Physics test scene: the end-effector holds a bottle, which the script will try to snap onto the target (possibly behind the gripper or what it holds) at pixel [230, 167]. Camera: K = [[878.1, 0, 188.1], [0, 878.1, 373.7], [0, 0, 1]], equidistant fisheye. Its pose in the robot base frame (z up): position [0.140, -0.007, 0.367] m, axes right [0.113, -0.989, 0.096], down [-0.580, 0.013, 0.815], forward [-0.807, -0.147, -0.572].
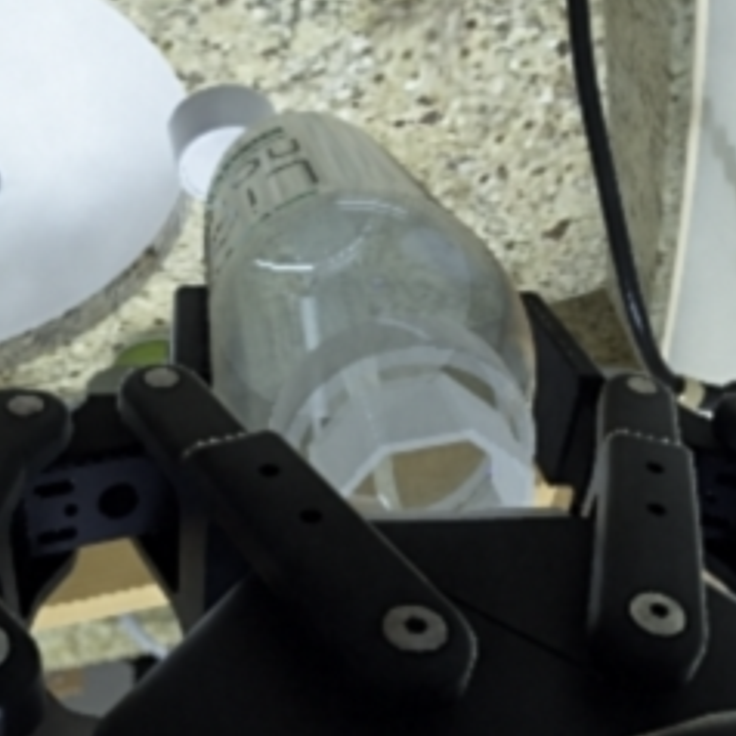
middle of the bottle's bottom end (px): (301, 201)
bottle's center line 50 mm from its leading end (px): (324, 256)
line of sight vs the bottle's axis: 17 deg
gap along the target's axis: 21.5 mm
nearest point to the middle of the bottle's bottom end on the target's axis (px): (239, 215)
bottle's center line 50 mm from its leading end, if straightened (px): (335, 335)
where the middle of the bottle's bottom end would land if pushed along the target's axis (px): (288, 153)

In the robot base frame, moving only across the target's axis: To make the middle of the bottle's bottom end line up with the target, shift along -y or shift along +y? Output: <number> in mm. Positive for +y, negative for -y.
+17.5

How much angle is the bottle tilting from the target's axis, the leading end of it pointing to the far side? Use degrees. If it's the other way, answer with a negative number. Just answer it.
+29

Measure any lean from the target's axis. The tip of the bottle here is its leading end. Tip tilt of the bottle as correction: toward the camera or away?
As correction, the tip should be tilted 29° toward the camera.

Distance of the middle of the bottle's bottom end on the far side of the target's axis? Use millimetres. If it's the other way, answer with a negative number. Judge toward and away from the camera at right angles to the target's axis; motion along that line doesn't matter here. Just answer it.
-0.2

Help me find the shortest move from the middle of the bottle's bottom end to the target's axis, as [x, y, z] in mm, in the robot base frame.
[-6.4, 17.5, 0.0]

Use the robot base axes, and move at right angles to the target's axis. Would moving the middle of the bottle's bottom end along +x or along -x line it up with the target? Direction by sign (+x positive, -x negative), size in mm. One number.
-6.4
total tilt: 29 deg
